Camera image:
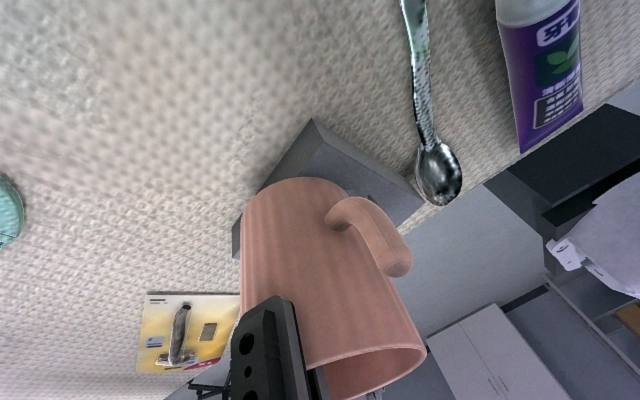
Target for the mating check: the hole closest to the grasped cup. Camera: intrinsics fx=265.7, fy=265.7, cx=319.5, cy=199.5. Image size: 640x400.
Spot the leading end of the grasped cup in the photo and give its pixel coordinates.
[298, 219]

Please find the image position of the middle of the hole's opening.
[332, 230]

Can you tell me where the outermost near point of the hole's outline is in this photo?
[322, 193]

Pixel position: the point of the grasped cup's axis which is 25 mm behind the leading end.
[305, 248]

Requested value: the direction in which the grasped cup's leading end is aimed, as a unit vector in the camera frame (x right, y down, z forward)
[-0.23, -0.67, 0.70]

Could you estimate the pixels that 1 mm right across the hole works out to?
1.3

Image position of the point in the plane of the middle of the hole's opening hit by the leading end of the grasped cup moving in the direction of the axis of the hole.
[297, 217]

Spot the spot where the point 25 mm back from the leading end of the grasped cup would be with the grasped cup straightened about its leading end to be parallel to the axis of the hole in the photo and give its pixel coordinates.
[306, 248]

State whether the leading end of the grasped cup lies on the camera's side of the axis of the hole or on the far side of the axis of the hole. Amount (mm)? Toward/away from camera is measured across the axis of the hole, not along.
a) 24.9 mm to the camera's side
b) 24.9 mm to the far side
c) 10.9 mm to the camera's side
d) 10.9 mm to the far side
a

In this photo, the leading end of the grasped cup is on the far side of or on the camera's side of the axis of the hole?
Camera's side

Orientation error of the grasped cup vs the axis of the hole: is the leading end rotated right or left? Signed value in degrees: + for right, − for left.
+1

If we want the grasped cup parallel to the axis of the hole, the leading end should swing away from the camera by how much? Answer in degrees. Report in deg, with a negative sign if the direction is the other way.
+1

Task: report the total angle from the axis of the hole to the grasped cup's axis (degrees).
2
